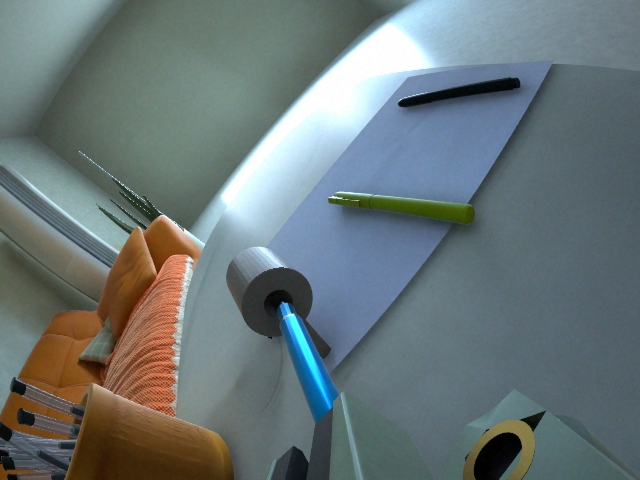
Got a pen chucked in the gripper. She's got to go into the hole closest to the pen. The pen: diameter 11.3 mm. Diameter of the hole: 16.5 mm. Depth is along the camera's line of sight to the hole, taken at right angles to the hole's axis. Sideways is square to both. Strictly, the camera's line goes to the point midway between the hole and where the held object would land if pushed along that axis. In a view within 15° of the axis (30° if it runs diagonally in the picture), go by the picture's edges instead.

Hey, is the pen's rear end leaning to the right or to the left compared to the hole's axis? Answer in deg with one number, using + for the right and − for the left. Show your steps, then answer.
Leading end at (282, 302)
50 mm back along its center line: (304, 356)
If it were straight, that would be at (323, 349)
The difference has a component of 19.0 px to the left
At about 2.48 px/mm, that's 19.0 / 2.48 = 7.7 mm
Its rear end leans asin(7.7 / 50) = 9° that way, so its leading end points to the right
Final answer: -9
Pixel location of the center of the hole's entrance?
(278, 304)
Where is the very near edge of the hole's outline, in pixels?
(269, 293)
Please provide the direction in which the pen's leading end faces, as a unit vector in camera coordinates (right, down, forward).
[-0.28, -0.26, 0.92]
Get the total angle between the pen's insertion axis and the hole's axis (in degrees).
9°
